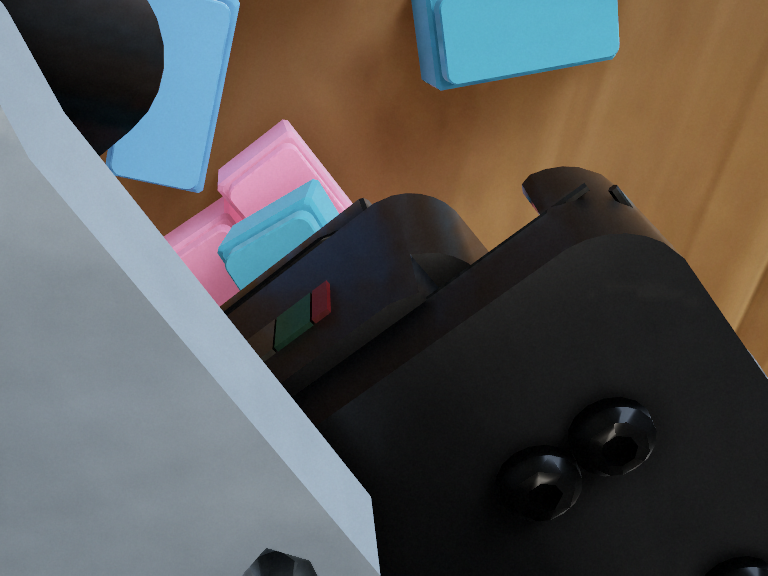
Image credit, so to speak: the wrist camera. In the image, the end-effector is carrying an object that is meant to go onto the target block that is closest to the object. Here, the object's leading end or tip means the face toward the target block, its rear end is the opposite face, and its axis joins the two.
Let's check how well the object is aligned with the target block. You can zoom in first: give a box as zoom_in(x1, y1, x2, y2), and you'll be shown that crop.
zoom_in(140, 40, 480, 380)
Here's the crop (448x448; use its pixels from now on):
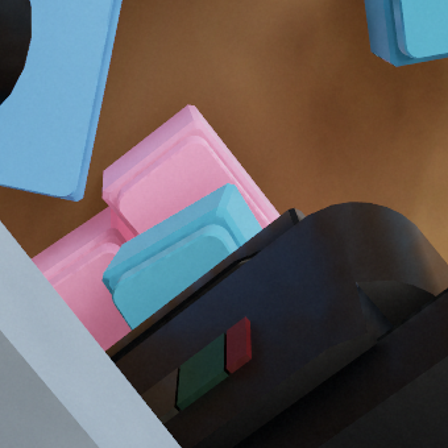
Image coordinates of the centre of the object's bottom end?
(245, 324)
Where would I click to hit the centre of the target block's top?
(228, 259)
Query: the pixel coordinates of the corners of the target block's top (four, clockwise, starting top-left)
(109, 203), (199, 133), (339, 311), (255, 374)
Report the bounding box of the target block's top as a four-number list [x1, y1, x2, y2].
[109, 133, 339, 374]
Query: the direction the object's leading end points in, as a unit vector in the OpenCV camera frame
[0.01, -0.33, 0.94]
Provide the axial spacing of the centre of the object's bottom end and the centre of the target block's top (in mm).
13.3
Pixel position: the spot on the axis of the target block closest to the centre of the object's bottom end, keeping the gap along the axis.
(236, 284)
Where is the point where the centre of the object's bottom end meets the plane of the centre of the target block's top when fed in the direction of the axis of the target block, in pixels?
(236, 296)
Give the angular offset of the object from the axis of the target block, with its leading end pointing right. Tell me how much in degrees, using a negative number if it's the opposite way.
+10
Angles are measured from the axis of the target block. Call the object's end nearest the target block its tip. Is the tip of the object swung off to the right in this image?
Yes.
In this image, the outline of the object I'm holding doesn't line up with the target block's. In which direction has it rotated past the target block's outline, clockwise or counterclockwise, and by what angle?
Clockwise, 6°.
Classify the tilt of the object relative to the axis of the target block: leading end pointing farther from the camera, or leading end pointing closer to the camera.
farther
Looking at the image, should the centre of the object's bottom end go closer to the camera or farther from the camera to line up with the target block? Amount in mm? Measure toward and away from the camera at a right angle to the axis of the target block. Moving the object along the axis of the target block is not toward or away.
6.5 mm closer
